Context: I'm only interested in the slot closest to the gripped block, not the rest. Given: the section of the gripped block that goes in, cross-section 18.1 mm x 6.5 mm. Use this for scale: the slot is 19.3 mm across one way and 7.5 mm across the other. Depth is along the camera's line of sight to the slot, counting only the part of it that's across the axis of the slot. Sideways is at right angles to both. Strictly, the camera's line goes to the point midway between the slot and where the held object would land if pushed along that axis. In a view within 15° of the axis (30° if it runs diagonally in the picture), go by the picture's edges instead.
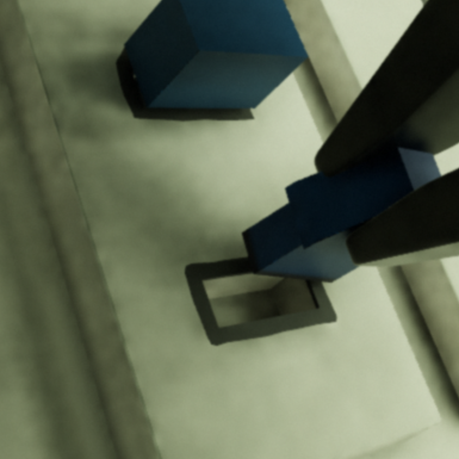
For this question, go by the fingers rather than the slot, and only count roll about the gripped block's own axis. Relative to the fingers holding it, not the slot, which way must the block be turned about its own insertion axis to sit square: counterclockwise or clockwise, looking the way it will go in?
Counterclockwise
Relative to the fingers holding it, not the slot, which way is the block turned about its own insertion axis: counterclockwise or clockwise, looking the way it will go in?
Clockwise
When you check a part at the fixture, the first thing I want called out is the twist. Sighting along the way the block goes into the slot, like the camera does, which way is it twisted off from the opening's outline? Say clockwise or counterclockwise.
clockwise
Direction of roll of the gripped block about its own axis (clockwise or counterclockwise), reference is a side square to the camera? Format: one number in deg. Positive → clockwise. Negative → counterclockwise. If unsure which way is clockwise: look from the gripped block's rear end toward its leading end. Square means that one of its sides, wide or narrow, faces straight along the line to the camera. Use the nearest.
+24
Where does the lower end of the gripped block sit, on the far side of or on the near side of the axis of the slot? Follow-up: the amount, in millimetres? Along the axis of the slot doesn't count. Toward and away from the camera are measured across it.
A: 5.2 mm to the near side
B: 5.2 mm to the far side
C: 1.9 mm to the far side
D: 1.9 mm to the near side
B
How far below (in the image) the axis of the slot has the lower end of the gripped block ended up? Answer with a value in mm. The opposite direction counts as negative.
-1.8
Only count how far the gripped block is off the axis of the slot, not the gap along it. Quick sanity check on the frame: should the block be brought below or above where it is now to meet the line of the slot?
Below
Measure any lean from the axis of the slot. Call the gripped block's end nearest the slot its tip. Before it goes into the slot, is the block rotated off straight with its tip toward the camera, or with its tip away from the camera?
It's rotated with its tip toward the camera.
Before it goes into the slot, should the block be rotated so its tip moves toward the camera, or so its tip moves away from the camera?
It should be rotated so its tip moves away from the camera.
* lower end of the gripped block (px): (288, 258)
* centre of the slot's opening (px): (263, 294)
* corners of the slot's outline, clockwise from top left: (200, 278), (302, 263), (320, 308), (218, 328)
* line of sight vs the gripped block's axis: 57 deg
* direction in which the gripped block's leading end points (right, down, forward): [-0.77, 0.51, 0.39]
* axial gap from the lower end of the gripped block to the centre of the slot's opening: 3.2 mm
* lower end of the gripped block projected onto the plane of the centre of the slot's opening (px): (276, 268)
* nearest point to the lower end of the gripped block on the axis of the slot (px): (275, 284)
